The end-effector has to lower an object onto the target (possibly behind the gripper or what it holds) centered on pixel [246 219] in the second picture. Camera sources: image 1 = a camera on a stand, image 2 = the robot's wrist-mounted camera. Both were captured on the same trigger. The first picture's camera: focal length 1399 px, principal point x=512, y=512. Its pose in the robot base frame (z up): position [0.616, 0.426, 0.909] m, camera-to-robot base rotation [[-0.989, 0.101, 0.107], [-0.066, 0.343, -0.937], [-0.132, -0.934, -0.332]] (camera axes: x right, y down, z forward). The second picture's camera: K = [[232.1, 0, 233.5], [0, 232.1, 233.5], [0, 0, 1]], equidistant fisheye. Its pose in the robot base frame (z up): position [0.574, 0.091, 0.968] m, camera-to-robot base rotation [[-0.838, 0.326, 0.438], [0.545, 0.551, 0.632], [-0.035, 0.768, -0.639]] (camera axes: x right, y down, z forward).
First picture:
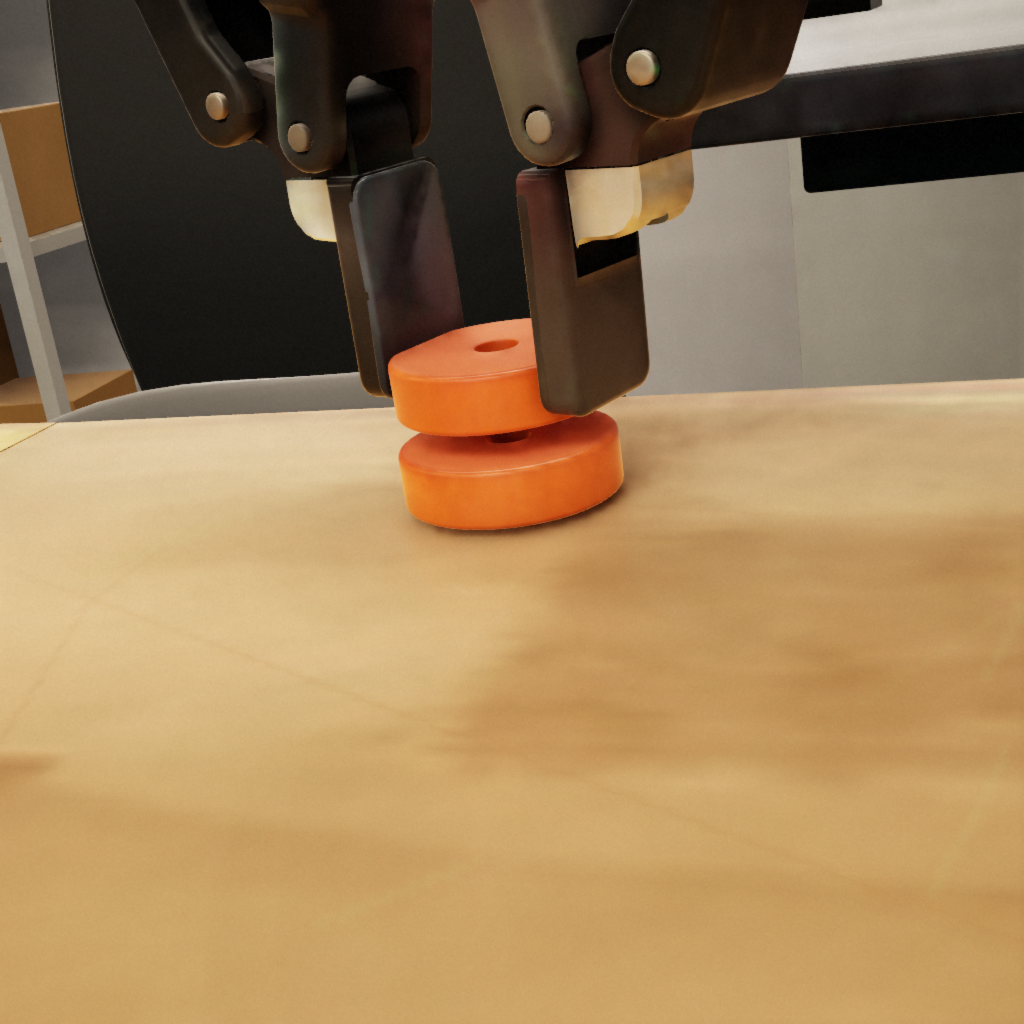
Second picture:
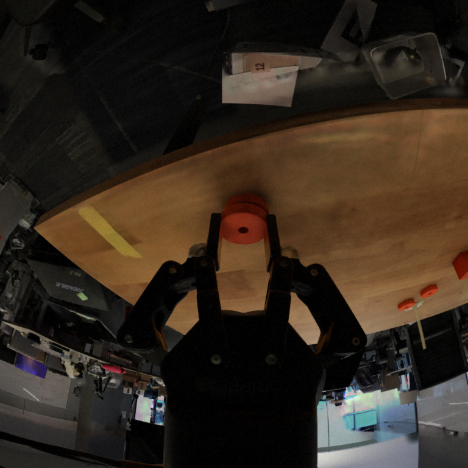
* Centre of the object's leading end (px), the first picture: x=505, y=403
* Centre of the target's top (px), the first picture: x=507, y=435
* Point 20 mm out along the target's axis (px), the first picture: x=491, y=318
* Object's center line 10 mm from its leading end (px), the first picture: x=497, y=346
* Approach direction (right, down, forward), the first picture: [0.13, 0.93, 0.33]
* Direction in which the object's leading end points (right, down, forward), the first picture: [0.14, 0.93, 0.35]
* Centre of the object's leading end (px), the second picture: x=243, y=219
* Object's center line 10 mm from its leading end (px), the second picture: x=243, y=230
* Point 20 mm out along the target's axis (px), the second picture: x=246, y=239
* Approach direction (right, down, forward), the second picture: [0.03, -0.77, 0.64]
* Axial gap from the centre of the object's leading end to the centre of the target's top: 4.4 mm
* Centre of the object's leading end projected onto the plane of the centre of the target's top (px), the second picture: x=243, y=215
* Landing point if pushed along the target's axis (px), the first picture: x=509, y=428

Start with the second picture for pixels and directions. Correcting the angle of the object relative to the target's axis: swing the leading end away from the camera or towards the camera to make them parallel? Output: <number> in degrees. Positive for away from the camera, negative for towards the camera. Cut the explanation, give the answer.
+1

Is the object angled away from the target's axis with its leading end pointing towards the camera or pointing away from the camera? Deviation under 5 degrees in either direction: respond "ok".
ok

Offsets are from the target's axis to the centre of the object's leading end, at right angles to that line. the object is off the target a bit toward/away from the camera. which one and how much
toward, 3.7 mm

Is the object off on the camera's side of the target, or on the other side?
the camera's side
